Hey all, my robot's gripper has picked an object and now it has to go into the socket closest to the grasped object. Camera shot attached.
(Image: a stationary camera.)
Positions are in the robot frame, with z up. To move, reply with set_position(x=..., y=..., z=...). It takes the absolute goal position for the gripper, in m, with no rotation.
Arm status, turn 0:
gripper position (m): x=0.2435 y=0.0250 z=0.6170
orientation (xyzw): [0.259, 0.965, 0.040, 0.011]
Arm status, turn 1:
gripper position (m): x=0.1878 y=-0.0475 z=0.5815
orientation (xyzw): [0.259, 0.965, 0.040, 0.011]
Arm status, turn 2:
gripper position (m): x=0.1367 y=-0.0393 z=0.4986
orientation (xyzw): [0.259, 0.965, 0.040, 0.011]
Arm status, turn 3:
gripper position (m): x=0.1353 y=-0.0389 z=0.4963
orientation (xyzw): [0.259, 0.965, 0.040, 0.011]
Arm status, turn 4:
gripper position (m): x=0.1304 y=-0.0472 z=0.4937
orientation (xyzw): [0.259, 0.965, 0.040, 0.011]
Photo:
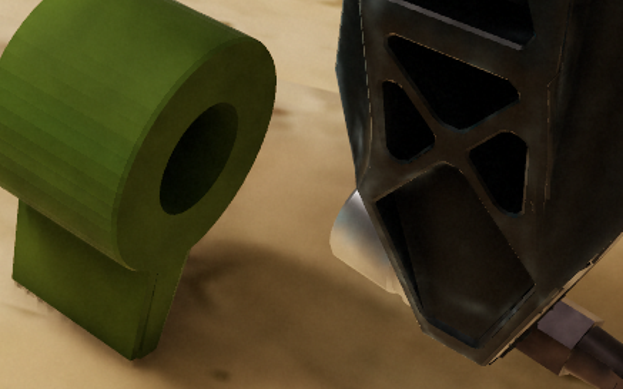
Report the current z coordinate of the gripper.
0.4937 m
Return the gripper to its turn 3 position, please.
set_position(x=0.1353, y=-0.0389, z=0.4963)
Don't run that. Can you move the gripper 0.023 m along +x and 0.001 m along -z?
set_position(x=0.1534, y=-0.0472, z=0.4927)
